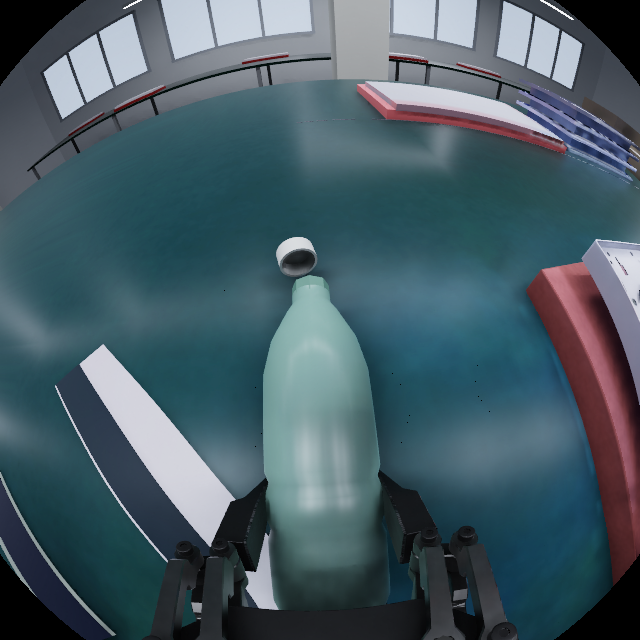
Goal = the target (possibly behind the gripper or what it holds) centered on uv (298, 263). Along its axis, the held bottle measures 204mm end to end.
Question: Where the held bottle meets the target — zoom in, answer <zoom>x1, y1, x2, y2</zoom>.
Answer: <zoom>220, 190, 430, 400</zoom>
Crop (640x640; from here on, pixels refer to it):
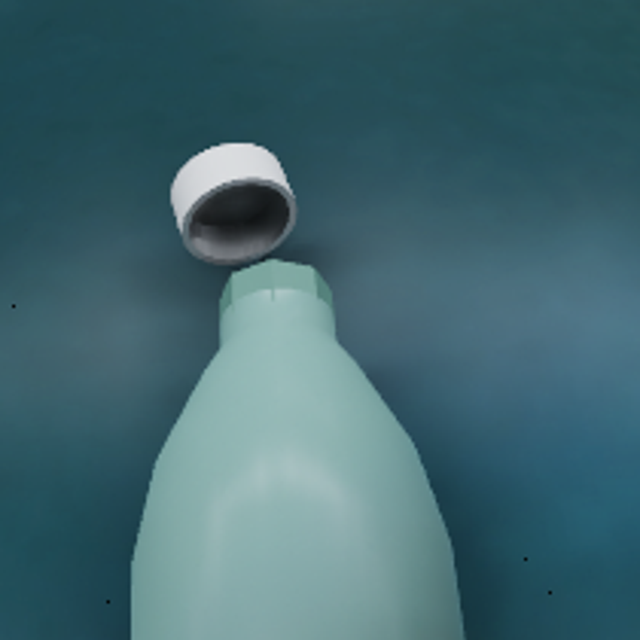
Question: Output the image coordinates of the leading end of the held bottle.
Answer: (275, 295)
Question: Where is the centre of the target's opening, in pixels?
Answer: (240, 223)
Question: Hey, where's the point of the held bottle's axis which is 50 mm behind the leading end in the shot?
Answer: (288, 500)
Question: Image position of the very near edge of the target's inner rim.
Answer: (227, 187)
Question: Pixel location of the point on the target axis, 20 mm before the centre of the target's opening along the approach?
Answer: (260, 279)
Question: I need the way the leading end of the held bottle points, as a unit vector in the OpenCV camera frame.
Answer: [-0.07, -0.86, 0.51]
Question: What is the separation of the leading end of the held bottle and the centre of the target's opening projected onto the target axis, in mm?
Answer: 31.6 mm
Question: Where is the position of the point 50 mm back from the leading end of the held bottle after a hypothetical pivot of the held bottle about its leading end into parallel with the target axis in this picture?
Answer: (345, 486)
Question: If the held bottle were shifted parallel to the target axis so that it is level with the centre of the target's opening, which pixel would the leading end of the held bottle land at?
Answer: (241, 202)
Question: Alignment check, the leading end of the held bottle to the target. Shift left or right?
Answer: left
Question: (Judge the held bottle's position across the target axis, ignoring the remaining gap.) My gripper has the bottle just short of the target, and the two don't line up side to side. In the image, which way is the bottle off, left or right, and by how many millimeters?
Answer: Right, 2.2 mm
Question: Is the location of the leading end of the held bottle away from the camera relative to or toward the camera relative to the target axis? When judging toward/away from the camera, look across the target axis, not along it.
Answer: toward
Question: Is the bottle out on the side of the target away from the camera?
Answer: No
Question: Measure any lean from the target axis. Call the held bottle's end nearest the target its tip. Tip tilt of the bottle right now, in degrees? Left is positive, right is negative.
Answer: -13°
